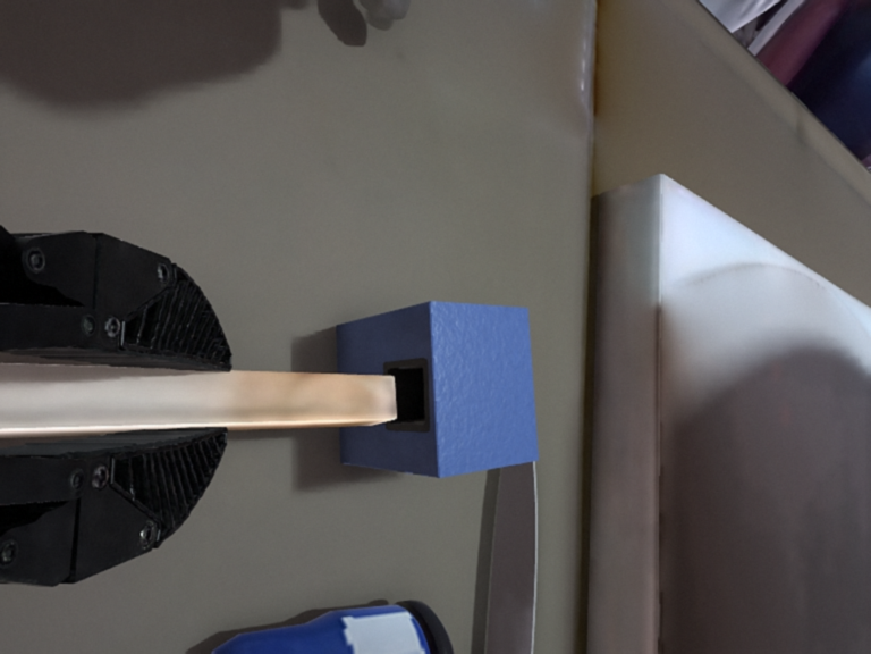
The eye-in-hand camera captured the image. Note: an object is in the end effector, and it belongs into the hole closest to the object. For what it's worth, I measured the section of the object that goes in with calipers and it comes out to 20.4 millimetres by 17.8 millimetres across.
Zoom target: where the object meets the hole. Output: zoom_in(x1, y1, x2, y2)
zoom_in(180, 220, 490, 530)
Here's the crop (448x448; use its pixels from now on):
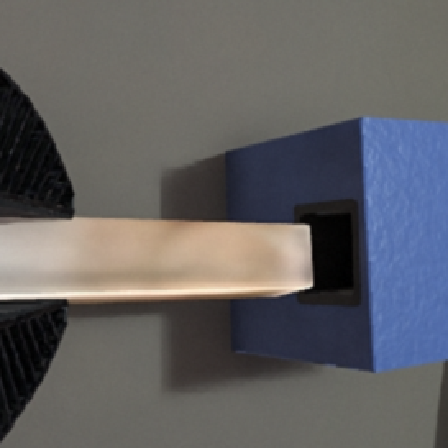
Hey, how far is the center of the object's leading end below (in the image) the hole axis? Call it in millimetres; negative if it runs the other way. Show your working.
Leading end at [294, 261], hole at [325, 253]
Gap along the axis ≈ 6.3 mm
Pushed straight in, it lands at [313, 259]
Its miss has a component of 6.0 px toward the bottom of the picture
Scale that way ≈ 3.52 px/mm
Offset = 6.0 / 3.52 = 1.7 mm
So: 1.7
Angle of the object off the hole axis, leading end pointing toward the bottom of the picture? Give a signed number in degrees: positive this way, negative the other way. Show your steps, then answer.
Leading end at [294, 261]
50 mm back along its center line: [123, 260]
If it were straight, that would be at [123, 272]
The difference has a component of 11.6 px toward the top of the picture
At about 4.08 px/mm, that's 11.6 / 4.08 = 2.8 mm
Its rear end leans asin(2.8 / 50) = 3° that way, so its leading end points toward the bottom of the picture
So: 3
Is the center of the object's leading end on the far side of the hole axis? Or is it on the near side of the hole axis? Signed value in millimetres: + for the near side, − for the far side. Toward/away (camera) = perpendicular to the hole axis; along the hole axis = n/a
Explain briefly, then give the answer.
Leading end at [294, 261], hole at [325, 253]
Gap along the axis ≈ 6.3 mm
Pushed straight in, it lands at [313, 259]
Its miss has a component of 13.0 px to the far side
Scale that way ≈ 1.98 px/mm
Offset = 13.0 / 1.98 = 6.6 mm
So: -6.6
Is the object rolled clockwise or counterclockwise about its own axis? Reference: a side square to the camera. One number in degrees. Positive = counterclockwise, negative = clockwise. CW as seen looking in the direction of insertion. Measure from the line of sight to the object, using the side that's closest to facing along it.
10
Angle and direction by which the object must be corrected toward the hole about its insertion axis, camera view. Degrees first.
9° clockwise
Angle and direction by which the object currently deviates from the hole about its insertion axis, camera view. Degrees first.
9° counterclockwise
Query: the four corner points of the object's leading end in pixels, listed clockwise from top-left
[274, 237], [311, 223], [316, 287], [279, 296]
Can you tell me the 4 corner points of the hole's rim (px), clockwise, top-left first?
[298, 214], [351, 208], [355, 295], [302, 294]
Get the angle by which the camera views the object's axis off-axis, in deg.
57°
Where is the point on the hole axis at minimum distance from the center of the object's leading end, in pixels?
[307, 254]
